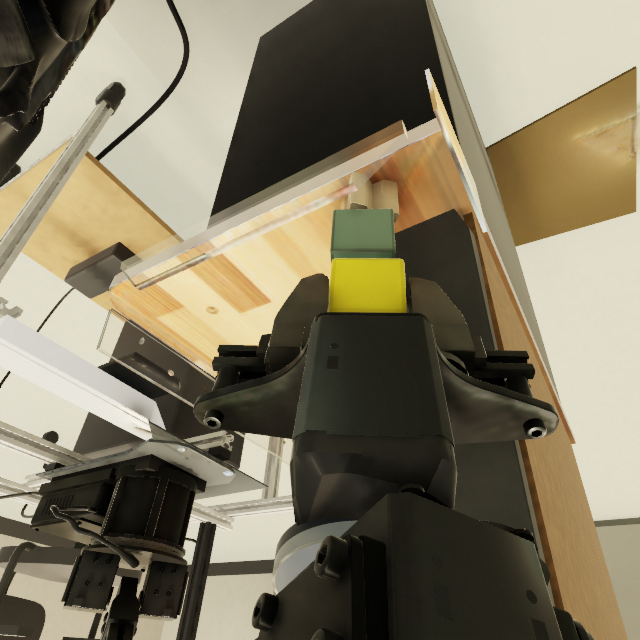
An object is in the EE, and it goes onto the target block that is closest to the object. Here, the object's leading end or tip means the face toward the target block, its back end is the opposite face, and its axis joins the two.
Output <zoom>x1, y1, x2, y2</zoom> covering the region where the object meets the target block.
<zoom>290, 220, 460, 390</zoom>
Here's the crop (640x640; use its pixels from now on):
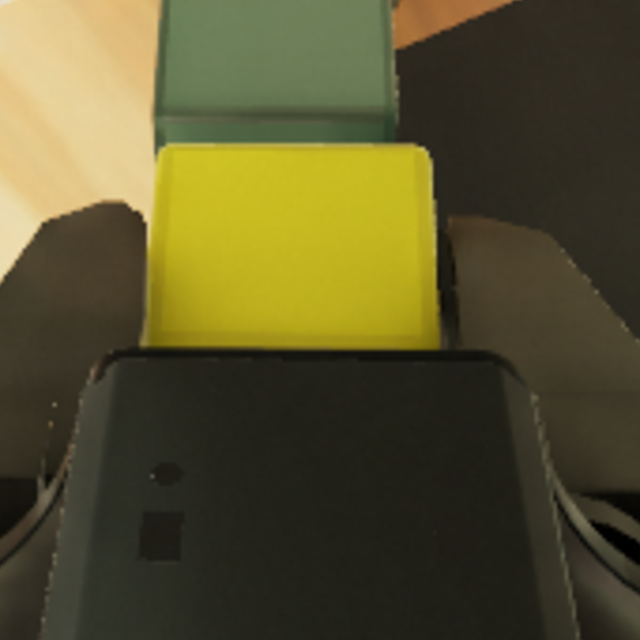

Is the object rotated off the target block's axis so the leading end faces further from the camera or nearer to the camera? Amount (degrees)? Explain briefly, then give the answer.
If it were straight, the object would be seen about 50° from end-on
It's seen about 50° from end-on
Its back end leans 50 - 50 = 0°
Final answer: 0 deg
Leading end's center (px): (286, 322)
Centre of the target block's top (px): (273, 203)
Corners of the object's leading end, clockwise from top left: (157, 134), (431, 137), (390, 472), (173, 466)
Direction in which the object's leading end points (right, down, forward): [0.07, -0.79, 0.62]
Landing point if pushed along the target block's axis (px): (286, 207)
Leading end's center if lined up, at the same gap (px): (272, 317)
